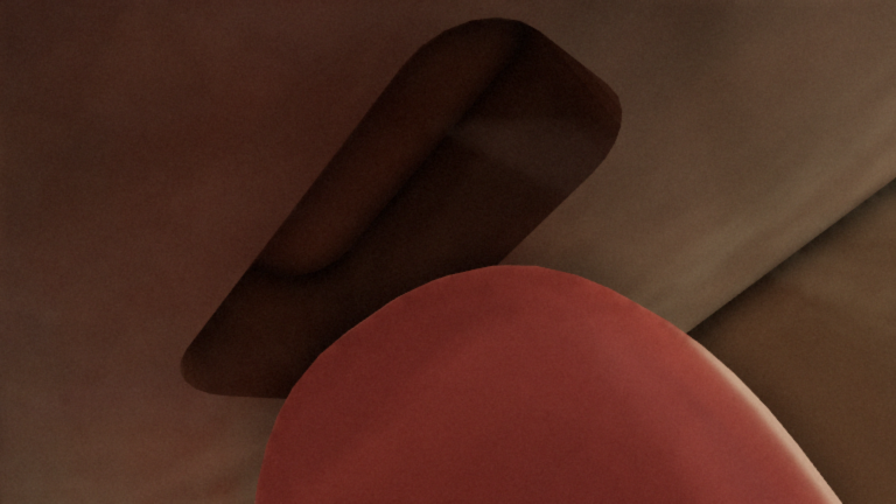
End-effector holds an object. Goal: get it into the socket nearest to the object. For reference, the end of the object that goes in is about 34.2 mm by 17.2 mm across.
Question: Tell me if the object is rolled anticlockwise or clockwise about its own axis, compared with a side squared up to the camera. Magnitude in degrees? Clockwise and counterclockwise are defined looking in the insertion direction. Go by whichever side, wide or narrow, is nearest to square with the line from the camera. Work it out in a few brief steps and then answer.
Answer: Across its leading end, its midline runs from (334, 383) to (520, 259)
Square to the camera, that would run from (305, 374) to (532, 278)
So it's rolled about 28° anticlockwise
Answer: Anticlockwise, 28 degrees
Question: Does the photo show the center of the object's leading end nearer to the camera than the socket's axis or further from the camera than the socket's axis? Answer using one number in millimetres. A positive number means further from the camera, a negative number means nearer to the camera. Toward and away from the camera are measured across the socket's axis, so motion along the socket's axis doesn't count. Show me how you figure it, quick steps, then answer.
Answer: Leading end at (421, 325), socket at (393, 259)
Gap along the axis ≈ 2.0 mm
Pushed straight in, it lands at (412, 304)
Its miss has a component of 48.2 px further from the camera
Scale that way ≈ 7.79 px/mm
Offset = 48.2 / 7.79 = 6.2 mm
Answer: 6.2
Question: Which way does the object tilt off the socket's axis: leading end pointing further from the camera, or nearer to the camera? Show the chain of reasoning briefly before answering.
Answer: Leading end at (421, 325)
10 mm back along its center line: (473, 453)
If it were straight, that would be at (471, 447)
The difference has a component of 7.6 px further from the camera
At about 4.89 px/mm, that's 7.6 / 4.89 = 1.6 mm
Its tail end leans asin(1.6 / 10) = 9° that way, so its leading end points nearer to the camera
Answer: Nearer
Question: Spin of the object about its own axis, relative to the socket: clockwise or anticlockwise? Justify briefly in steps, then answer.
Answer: Across its leading end, its midline runs from (334, 383) to (520, 259)
Matched to the socket, that would run from (349, 383) to (508, 255)
So it's rolled about 10° clockwise
Answer: Clockwise
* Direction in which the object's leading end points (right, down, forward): [-0.38, -0.81, 0.45]
